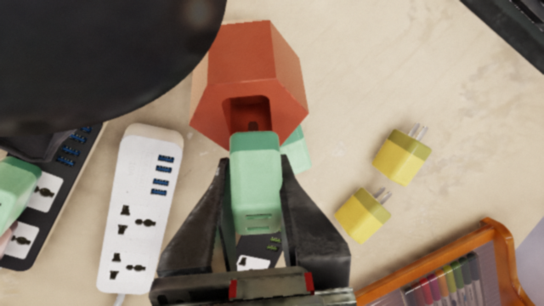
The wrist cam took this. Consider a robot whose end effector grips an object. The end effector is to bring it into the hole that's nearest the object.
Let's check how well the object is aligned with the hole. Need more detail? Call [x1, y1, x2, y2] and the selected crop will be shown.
[150, 70, 330, 250]
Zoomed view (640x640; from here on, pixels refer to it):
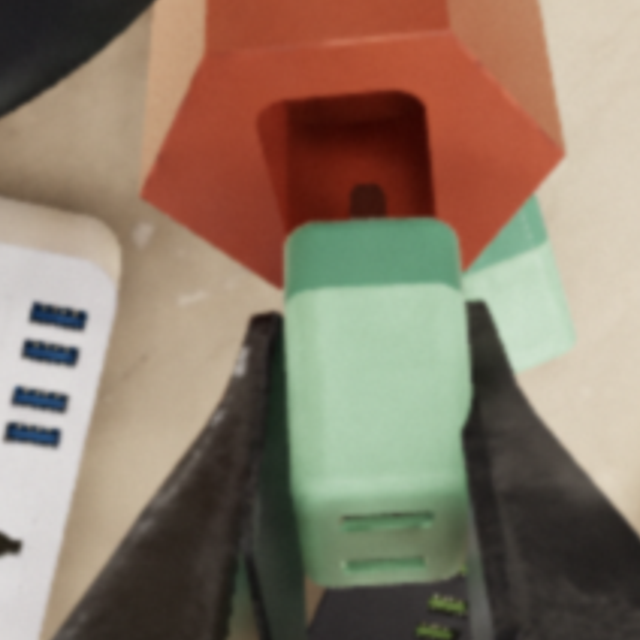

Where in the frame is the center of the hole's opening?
x=352, y=178

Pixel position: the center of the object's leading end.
x=366, y=207

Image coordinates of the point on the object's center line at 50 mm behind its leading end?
x=381, y=471

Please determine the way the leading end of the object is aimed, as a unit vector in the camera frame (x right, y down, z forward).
[-0.08, -0.84, 0.53]

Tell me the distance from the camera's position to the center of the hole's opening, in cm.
20.9 cm

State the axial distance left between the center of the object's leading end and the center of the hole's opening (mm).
3.9 mm

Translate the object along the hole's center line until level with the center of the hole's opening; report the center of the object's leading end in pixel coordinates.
x=365, y=190

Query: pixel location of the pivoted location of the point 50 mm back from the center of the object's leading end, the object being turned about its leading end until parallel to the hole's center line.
x=380, y=468

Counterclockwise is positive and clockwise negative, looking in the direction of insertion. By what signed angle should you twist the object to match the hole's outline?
+6°

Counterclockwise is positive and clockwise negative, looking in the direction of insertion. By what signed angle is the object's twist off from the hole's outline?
-6°

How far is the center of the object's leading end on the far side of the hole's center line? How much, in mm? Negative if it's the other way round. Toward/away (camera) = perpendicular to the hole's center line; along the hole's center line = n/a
3.4

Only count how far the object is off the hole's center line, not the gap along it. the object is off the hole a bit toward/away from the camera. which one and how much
away, 3.4 mm

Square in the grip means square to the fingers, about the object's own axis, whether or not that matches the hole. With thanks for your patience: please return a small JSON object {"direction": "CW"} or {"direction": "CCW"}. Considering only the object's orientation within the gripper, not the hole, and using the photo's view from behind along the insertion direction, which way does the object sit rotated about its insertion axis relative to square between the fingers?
{"direction": "CW"}

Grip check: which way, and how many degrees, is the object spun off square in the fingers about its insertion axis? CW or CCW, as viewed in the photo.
CW 5°

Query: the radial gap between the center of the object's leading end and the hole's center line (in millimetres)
4.1 mm
